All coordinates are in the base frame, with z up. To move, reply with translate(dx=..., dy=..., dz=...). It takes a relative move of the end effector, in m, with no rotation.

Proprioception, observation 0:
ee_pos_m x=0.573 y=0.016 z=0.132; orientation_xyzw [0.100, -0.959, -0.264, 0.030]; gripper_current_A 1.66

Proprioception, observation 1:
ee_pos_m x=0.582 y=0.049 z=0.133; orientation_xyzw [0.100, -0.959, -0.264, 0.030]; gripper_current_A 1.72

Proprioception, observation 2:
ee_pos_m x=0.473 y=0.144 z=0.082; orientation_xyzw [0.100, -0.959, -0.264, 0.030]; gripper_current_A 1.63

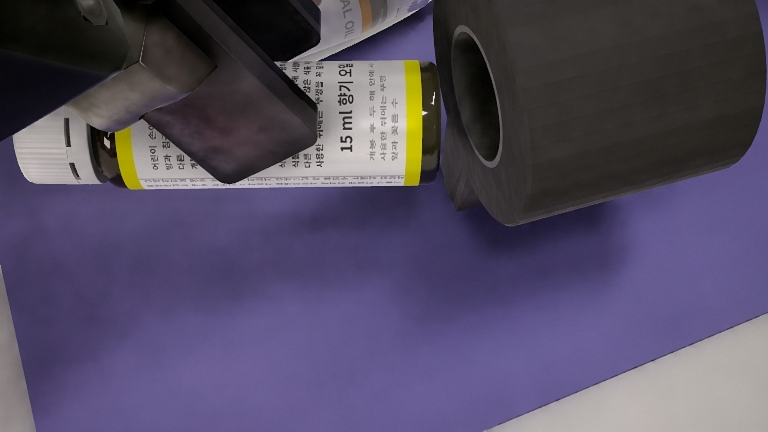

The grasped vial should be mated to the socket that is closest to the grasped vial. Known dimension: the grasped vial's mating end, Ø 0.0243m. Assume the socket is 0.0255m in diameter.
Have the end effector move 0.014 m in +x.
translate(dx=0.014, dy=0.000, dz=0.000)
